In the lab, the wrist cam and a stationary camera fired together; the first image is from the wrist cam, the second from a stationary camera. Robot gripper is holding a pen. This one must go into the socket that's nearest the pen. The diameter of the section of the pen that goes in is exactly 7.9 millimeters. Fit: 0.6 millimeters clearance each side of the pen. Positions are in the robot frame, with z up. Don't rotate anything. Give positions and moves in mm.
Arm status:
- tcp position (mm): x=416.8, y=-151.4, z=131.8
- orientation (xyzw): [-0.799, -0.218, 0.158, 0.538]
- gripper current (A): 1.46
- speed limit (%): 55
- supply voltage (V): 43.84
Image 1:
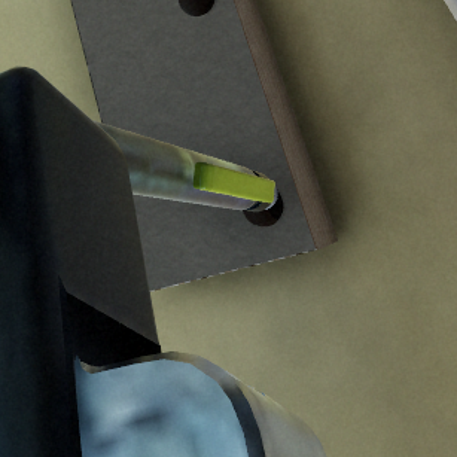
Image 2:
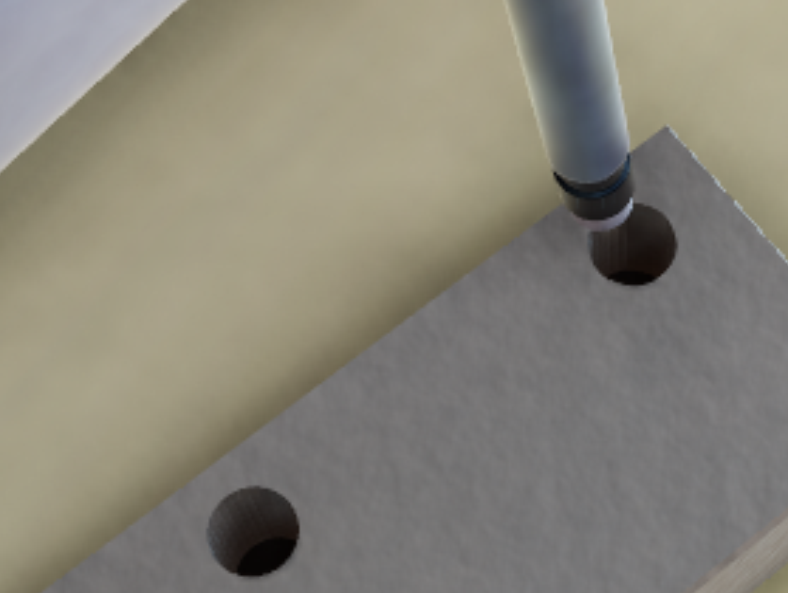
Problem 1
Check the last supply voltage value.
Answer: 43.84 V
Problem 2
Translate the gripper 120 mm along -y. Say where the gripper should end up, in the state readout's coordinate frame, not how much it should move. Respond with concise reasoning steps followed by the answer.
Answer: Now at x=416.8, y=-151.4, z=131.8
Move by x=0.0, y=-120.0, z=0.0
x: 416.8 + 0.0 = 416.8
y: -151.4 - 120.0 = -271.4
z: 131.8 + 0.0 = 131.8
Final answer: x=416.8, y=-271.4, z=131.8
